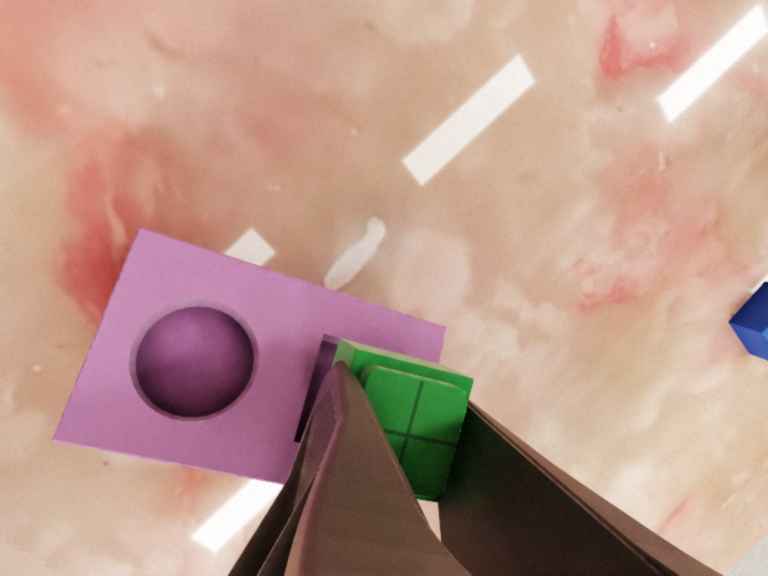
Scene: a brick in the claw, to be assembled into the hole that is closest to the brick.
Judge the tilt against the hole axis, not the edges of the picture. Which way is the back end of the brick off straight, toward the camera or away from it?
Toward the camera, by 2°.
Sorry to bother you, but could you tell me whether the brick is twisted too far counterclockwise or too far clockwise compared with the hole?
Counterclockwise
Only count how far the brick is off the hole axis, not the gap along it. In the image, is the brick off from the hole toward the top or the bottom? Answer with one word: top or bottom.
bottom
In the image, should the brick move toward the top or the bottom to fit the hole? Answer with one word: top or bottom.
top
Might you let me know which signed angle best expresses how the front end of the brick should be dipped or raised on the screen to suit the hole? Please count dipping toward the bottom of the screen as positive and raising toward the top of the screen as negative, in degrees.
+13°
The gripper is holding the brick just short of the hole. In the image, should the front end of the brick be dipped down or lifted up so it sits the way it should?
down
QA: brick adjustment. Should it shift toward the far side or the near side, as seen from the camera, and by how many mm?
Near side, 1.5 mm
